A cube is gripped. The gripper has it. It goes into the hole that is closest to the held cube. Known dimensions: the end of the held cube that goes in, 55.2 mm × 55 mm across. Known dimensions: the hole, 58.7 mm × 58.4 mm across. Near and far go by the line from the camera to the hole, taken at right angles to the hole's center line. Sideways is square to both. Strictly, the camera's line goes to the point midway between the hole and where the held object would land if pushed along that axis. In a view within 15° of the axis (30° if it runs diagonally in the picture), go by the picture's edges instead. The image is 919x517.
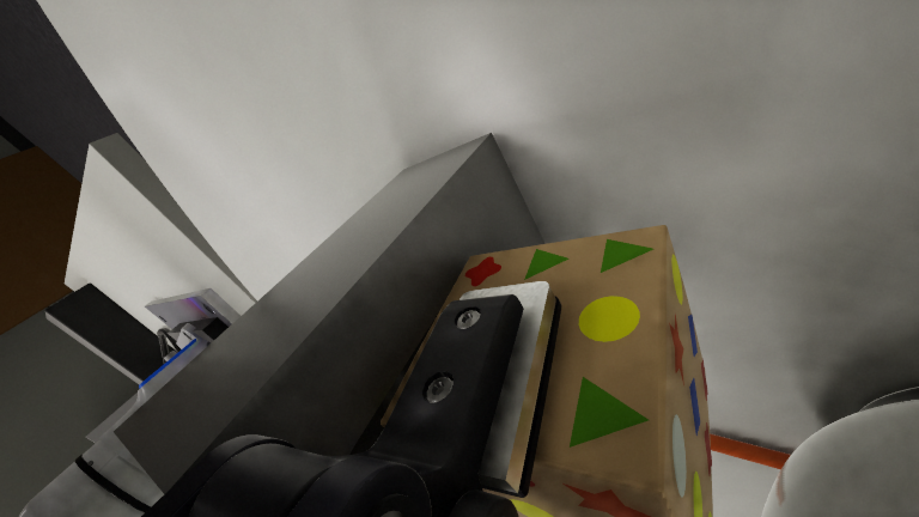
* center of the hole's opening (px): x=469, y=412
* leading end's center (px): x=477, y=382
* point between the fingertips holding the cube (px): x=561, y=366
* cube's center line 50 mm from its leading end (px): x=668, y=402
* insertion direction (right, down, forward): [-0.77, 0.12, 0.63]
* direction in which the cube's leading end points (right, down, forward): [-0.77, 0.13, 0.62]
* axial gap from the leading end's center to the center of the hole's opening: 1.9 mm
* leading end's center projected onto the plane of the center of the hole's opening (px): x=472, y=381
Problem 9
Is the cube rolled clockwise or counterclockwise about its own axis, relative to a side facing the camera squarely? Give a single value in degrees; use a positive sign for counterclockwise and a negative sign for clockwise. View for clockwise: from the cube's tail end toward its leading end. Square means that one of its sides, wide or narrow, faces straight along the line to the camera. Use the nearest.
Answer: -29
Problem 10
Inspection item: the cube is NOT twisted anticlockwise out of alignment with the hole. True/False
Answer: False
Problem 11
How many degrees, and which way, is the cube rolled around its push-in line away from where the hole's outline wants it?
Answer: 2° counterclockwise.
